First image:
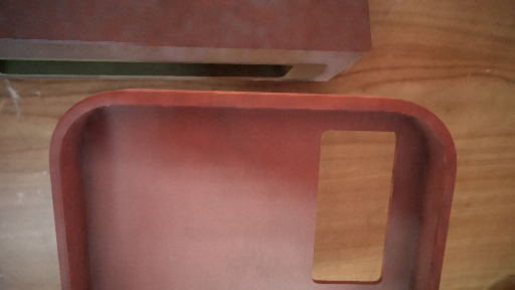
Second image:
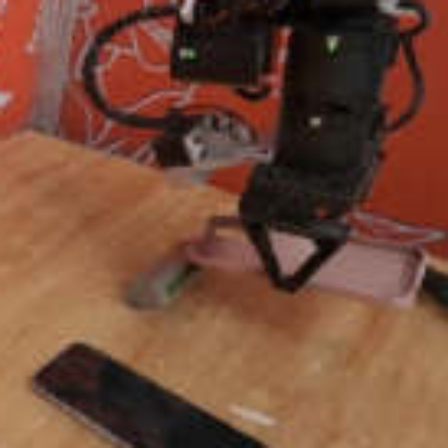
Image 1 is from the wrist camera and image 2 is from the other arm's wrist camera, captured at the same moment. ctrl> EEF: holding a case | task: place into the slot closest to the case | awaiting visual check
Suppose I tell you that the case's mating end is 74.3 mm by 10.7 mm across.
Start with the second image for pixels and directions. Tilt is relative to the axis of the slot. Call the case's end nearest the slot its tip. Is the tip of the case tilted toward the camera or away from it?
toward
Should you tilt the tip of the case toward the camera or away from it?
away
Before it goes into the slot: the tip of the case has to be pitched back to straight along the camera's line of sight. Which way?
Away from the lens
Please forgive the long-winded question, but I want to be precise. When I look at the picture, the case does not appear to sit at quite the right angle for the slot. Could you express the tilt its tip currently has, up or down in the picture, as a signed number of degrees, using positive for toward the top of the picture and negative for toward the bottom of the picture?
+16.8°
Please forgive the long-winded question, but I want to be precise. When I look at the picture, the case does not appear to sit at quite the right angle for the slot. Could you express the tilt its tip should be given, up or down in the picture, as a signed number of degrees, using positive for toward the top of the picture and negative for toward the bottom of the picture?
-16.8°
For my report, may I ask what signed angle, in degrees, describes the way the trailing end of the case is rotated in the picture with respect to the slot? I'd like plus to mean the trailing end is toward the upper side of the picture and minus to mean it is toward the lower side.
-16.8°
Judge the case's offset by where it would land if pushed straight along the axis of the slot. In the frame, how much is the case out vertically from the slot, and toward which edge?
34.6 mm, toward the top edge
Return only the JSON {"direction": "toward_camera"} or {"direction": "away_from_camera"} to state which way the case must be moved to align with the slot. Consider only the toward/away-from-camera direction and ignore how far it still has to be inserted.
{"direction": "toward_camera"}
